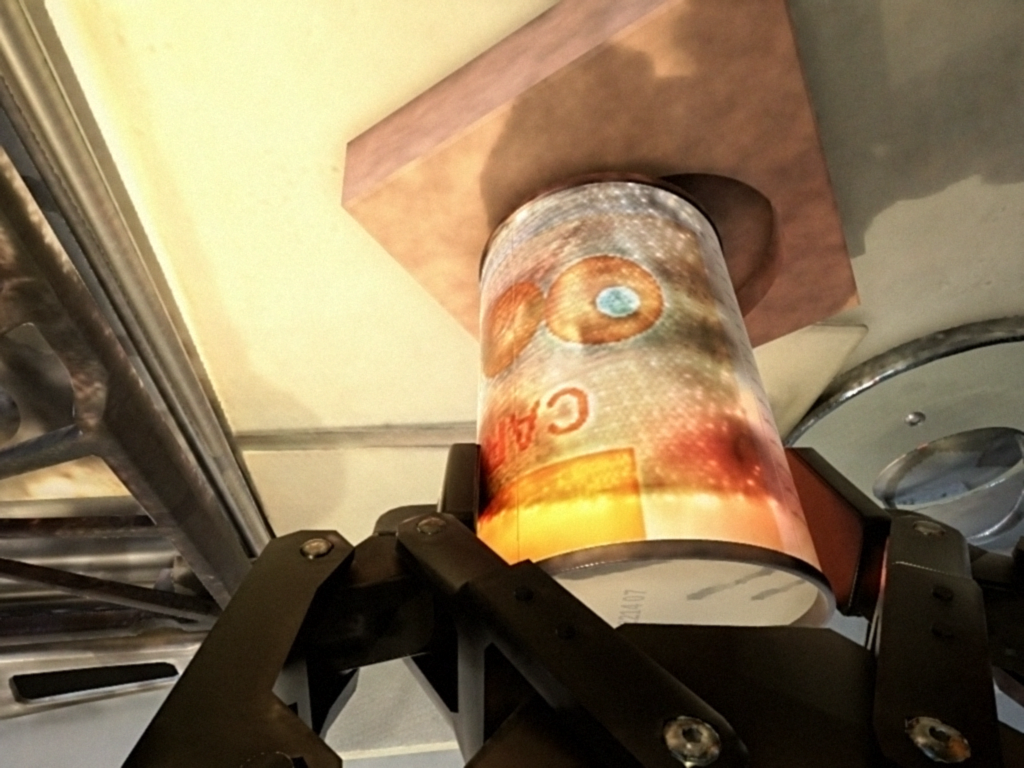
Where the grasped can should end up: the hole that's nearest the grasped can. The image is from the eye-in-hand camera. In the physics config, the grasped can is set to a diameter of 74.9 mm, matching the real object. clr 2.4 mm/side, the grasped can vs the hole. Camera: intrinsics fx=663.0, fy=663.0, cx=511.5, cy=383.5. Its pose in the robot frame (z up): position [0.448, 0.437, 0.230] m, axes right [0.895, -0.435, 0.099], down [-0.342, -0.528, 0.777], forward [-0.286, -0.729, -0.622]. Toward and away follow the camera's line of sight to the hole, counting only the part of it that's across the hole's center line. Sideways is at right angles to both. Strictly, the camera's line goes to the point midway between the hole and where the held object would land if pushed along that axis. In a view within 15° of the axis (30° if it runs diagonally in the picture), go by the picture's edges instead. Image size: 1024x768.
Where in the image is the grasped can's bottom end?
(598, 276)
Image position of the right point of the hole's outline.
(785, 238)
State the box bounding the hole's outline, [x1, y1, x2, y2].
[540, 173, 785, 359]
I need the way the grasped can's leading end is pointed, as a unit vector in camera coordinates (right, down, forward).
[-0.01, -0.78, 0.62]
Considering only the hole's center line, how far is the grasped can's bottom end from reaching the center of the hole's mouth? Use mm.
4.7 mm
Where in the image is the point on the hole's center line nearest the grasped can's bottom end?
(664, 289)
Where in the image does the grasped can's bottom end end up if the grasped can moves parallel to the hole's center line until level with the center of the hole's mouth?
(596, 265)
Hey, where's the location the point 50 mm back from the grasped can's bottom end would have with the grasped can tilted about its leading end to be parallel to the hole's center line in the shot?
(632, 403)
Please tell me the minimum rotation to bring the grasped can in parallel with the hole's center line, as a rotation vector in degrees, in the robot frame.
[2, 5, 0]
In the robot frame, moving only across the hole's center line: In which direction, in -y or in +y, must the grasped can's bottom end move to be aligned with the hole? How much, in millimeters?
-y, 16.8 mm
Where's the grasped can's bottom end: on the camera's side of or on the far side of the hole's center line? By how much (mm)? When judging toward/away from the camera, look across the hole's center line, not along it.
Camera's side, 15.1 mm
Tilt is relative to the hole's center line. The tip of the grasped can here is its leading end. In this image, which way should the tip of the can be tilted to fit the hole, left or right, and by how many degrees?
Left, 5 degrees
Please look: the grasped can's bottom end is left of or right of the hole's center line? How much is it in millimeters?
Left, 18.3 mm
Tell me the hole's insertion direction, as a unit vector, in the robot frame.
[0.00, 0.00, -1.00]
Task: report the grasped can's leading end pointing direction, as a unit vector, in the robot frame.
[0.08, -0.04, -1.00]
